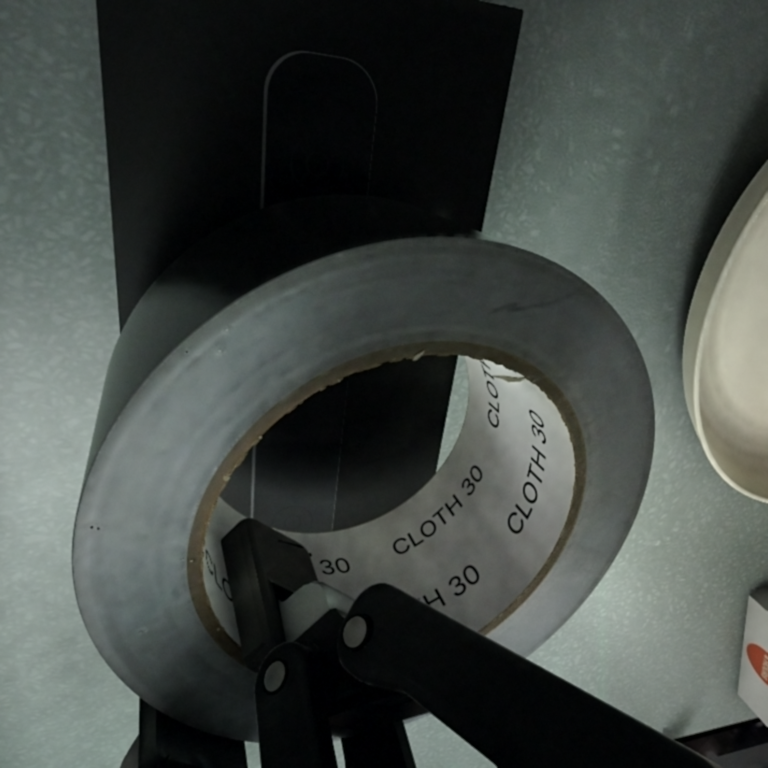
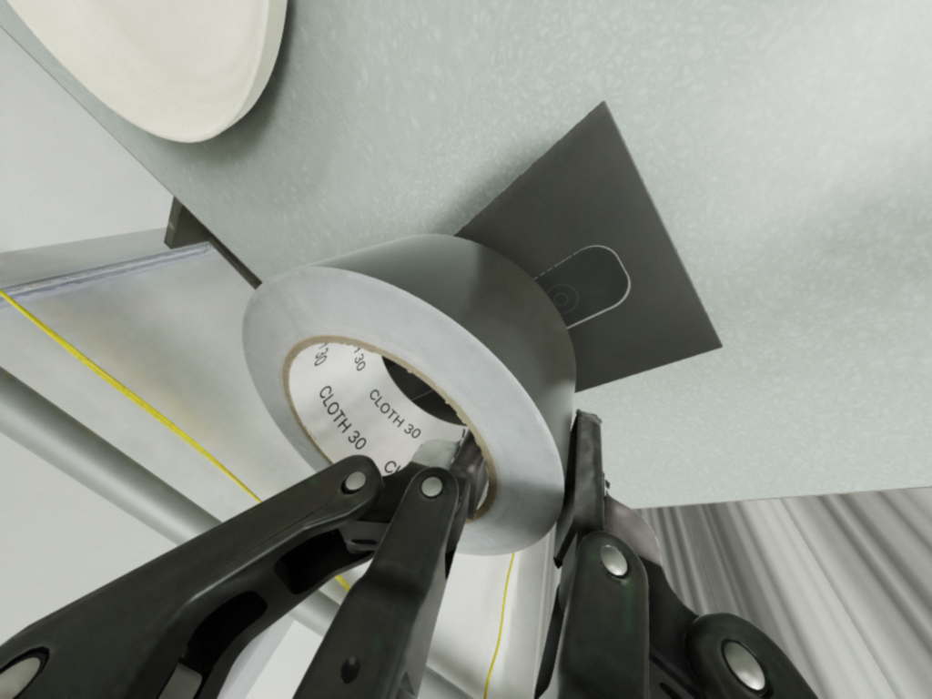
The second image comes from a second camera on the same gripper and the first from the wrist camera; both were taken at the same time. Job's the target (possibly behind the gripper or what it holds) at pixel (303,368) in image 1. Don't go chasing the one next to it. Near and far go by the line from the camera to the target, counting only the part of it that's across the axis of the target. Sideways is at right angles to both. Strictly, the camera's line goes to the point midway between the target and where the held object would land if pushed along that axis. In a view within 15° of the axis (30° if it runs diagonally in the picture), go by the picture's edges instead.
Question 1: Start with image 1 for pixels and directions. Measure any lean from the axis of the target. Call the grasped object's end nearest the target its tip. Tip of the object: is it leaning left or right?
Left.
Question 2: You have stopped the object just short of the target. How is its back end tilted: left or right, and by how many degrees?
Right, 4°
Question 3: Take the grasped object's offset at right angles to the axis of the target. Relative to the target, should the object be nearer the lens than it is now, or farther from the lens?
Nearer
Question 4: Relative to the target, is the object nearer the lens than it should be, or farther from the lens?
Farther
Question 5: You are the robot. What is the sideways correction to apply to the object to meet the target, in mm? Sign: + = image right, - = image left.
-5.0 mm
